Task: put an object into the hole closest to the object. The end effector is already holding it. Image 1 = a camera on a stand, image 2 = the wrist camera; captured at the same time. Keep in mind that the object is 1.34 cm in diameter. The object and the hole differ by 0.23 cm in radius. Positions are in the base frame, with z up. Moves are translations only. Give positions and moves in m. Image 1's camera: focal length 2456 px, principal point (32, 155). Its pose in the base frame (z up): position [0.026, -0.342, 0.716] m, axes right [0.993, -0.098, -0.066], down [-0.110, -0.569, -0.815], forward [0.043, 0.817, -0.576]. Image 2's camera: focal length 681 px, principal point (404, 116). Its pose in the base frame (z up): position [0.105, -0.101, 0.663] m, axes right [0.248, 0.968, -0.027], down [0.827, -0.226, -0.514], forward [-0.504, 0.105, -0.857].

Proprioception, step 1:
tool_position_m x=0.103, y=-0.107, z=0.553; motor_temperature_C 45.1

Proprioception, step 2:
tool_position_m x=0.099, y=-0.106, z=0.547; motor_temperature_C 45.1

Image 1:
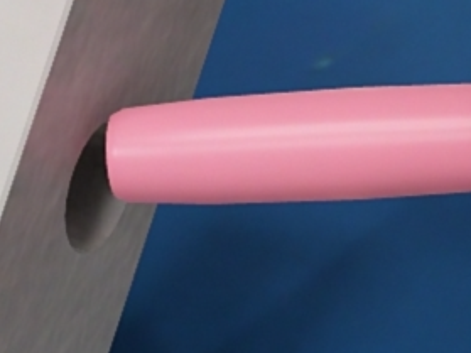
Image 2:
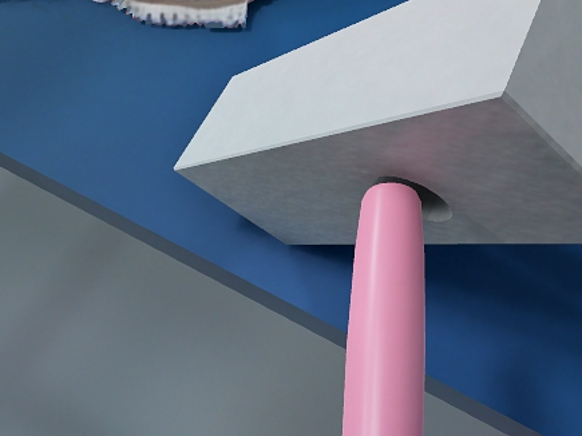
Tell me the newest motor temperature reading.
45.1 C
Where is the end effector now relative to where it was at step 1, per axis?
x=-0.004, y=0.001, z=-0.006
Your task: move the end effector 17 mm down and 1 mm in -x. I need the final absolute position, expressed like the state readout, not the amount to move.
x=0.098, y=-0.106, z=0.530
